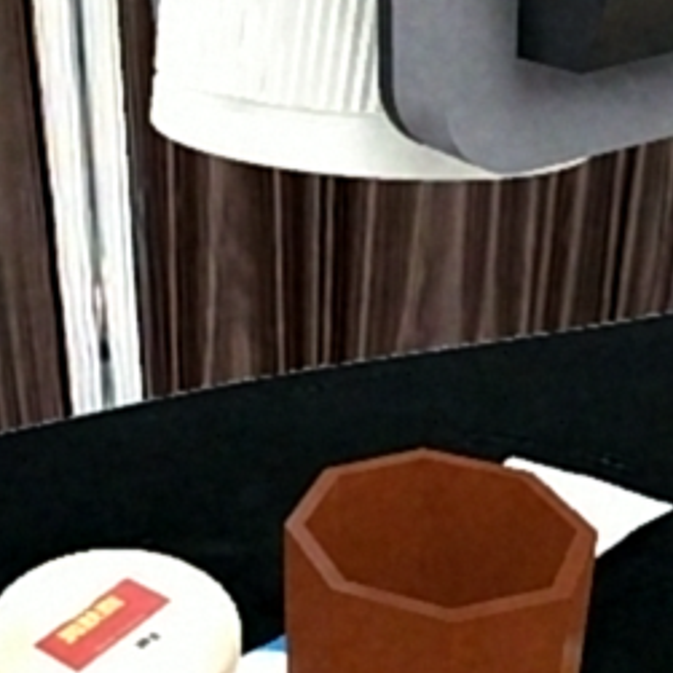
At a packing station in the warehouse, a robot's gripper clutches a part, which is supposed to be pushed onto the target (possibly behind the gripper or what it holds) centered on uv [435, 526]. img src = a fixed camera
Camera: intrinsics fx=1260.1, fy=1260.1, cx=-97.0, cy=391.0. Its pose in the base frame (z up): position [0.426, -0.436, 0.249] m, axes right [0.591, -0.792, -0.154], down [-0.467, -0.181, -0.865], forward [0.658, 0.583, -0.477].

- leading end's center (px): [362, 128]
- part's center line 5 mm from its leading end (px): [372, 55]
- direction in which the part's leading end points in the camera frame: [0.00, 0.91, 0.40]
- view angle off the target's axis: 54°
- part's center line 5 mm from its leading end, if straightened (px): [363, 57]
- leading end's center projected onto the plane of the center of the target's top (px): [353, 522]

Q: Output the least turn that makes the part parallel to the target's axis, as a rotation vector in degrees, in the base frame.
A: [-4, -9, 0]

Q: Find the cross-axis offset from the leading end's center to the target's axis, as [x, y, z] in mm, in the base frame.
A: [2.1, -5.9, 0.0]

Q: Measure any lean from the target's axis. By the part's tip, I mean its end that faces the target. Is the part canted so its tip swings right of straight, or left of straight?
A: Left

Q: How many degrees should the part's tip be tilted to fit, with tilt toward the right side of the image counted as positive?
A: 7°

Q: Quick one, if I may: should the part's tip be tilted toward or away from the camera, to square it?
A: Away

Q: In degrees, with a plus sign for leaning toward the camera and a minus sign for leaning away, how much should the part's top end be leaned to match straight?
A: +8°
